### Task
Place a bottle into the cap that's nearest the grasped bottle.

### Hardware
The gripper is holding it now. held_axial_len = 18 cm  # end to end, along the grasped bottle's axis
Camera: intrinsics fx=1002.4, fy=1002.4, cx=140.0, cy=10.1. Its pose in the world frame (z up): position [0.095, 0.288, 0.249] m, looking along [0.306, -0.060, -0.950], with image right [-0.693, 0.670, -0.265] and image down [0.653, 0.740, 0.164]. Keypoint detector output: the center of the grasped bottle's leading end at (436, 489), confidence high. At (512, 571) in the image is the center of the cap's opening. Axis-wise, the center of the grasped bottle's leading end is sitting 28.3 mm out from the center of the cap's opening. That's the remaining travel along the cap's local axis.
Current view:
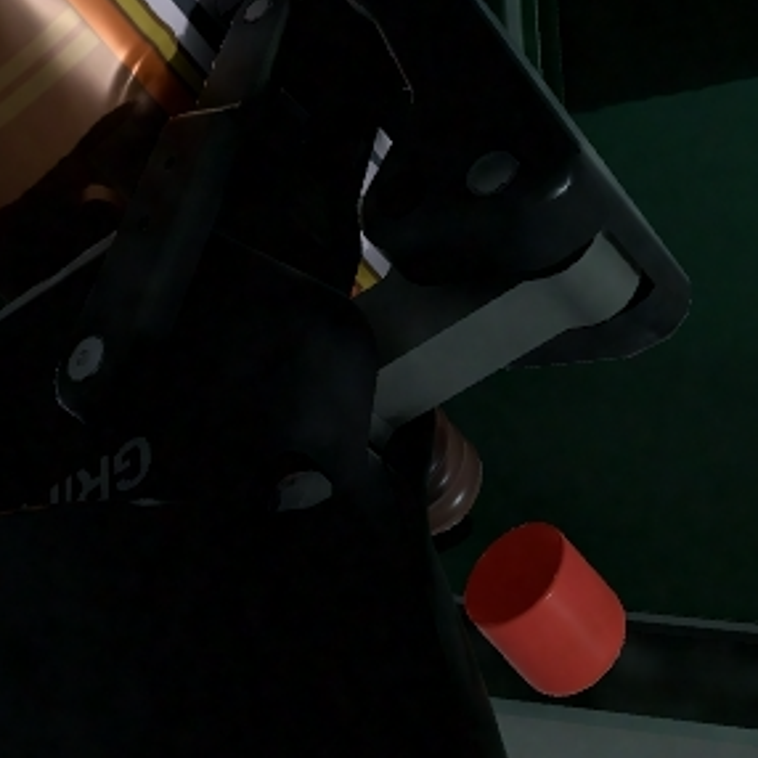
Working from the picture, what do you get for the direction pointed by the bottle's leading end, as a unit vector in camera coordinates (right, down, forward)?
[0.64, 0.74, 0.19]

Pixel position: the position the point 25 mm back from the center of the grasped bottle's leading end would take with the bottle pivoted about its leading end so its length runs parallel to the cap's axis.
(356, 400)

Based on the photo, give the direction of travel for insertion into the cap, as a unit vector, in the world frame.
[0.00, 1.00, 0.00]

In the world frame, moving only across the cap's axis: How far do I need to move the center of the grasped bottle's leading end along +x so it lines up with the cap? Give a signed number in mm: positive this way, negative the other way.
3.2

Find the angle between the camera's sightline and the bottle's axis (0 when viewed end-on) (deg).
50

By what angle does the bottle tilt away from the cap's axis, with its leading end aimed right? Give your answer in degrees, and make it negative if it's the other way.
0

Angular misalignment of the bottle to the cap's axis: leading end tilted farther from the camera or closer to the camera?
farther

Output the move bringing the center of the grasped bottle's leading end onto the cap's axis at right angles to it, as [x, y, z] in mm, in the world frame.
[3.2, 0.0, -8.2]

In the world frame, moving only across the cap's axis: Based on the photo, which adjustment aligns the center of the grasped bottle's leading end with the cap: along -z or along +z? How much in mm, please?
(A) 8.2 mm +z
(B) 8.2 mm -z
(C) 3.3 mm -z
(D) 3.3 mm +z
B

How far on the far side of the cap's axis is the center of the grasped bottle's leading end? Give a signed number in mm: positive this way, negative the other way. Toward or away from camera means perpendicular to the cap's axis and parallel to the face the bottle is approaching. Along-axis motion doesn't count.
-8.8

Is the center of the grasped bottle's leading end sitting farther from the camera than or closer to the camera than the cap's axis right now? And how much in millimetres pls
8.8 mm closer

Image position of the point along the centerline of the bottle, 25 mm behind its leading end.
(366, 411)

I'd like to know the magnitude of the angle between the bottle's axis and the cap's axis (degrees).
14

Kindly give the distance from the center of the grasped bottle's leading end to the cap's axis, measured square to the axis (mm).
8.8
